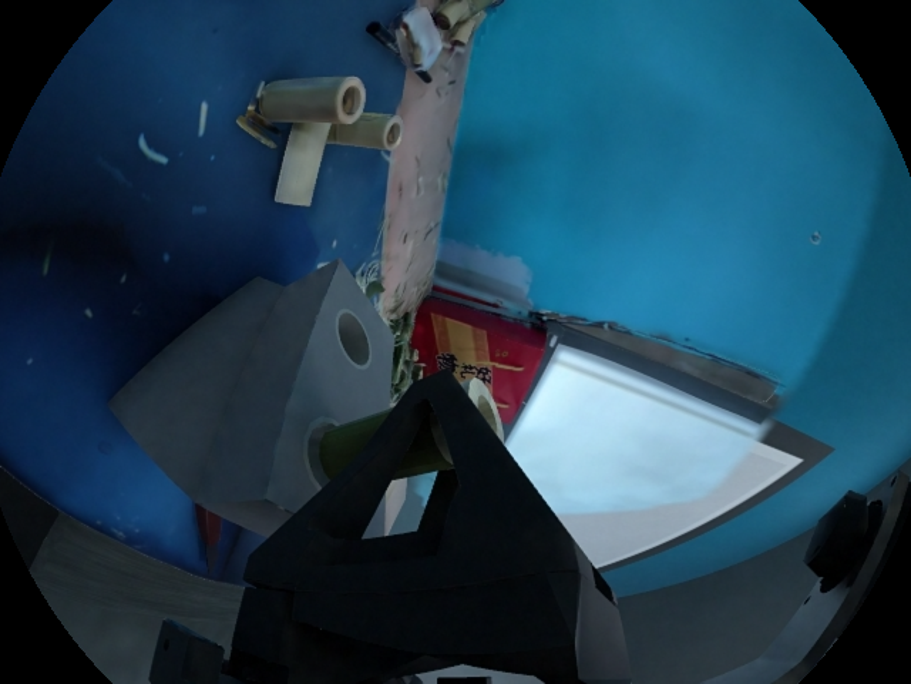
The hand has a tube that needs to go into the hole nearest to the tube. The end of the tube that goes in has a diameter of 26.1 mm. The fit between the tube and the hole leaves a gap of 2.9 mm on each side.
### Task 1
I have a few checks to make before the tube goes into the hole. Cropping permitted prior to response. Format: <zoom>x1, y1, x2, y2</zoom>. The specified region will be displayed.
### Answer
<zoom>270, 320, 570, 620</zoom>
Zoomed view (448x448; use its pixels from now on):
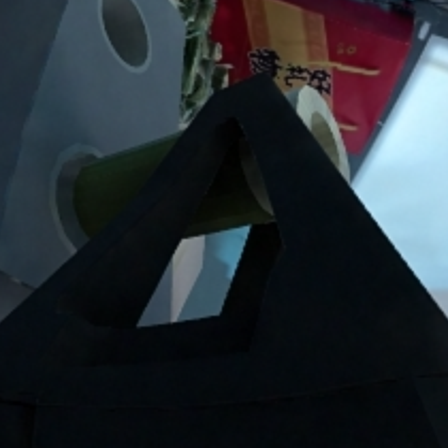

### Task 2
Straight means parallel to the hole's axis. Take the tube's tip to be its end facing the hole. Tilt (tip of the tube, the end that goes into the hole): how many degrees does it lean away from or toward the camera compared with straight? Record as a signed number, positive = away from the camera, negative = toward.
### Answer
8°

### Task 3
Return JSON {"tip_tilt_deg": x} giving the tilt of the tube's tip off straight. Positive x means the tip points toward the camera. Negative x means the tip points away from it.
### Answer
{"tip_tilt_deg": -8}
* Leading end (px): x=108, y=205
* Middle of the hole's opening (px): x=94, y=207
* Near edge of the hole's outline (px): x=57, y=214
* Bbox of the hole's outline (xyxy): [56, 152, 127, 263]
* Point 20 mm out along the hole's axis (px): x=153, y=193
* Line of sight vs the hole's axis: 53°
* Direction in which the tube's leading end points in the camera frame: [-0.87, 0.36, 0.32]
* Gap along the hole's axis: 5 mm
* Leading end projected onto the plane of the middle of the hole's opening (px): x=94, y=208
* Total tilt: 8°
